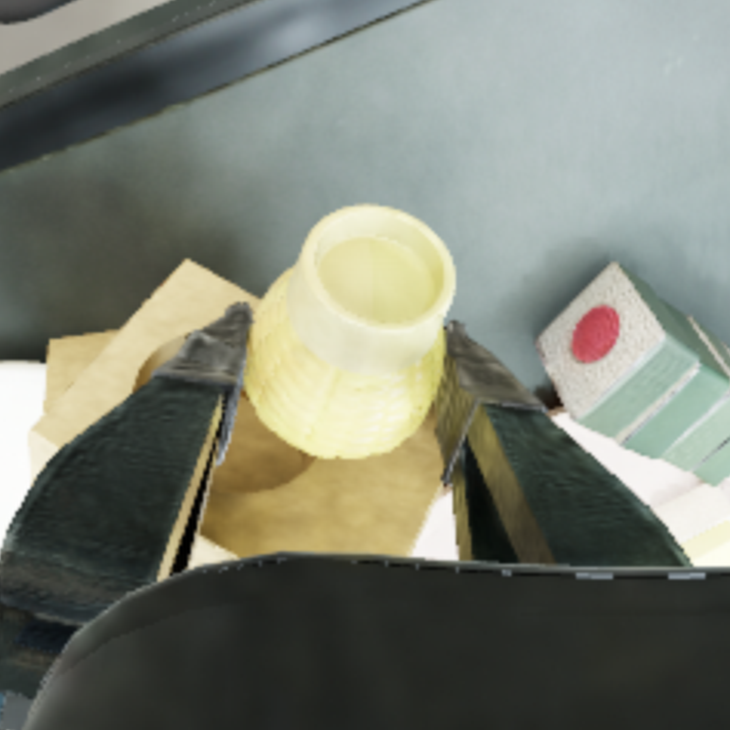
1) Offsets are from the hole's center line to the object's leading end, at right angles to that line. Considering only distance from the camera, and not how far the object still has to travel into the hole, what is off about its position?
It is too far from the camera
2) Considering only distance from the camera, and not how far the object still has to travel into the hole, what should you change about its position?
Move it closer to the camera
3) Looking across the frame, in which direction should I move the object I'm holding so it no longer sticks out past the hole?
To the left.
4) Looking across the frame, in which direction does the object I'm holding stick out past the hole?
To the right.
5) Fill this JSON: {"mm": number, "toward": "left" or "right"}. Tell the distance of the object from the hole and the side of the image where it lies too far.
{"mm": 17.7, "toward": "right"}
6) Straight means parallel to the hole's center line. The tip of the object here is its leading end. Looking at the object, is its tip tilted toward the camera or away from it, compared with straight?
away
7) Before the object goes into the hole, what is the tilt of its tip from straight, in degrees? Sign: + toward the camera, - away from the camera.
-9°
